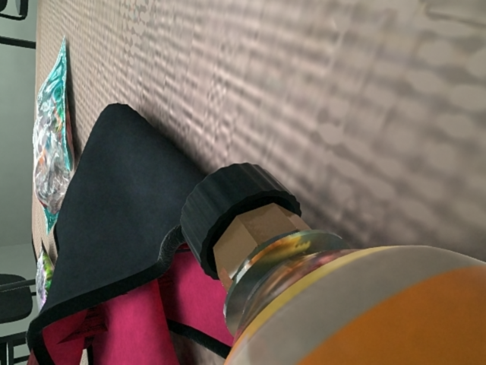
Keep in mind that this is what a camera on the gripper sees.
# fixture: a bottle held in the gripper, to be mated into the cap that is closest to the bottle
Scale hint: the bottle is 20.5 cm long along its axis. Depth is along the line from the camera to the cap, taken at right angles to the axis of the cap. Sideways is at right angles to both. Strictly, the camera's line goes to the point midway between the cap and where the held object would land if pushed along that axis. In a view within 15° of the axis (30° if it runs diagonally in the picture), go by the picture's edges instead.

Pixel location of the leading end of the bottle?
[258, 245]

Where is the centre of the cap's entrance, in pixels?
[253, 238]

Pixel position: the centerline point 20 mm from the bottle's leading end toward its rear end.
[298, 300]

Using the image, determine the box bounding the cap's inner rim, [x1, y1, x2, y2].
[207, 196, 296, 276]

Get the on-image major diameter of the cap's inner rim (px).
104

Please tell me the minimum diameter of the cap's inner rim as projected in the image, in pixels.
60

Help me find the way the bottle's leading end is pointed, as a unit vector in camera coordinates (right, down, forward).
[-0.41, -0.48, 0.78]

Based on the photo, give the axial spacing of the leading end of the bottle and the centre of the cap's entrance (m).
0.0027

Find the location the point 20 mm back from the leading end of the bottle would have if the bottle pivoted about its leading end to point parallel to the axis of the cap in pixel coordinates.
[304, 303]

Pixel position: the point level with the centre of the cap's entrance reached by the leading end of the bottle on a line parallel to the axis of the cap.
[253, 238]

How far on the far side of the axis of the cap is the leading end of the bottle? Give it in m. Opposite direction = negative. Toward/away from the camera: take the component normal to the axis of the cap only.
0.0002

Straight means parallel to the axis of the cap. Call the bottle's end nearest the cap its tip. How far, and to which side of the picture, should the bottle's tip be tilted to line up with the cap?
2° to the left

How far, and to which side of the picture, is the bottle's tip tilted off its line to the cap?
2° to the right

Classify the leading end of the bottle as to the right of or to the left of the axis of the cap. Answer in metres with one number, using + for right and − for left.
-0.0002

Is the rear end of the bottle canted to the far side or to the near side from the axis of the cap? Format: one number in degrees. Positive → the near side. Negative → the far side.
8

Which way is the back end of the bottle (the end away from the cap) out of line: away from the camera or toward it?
Toward it
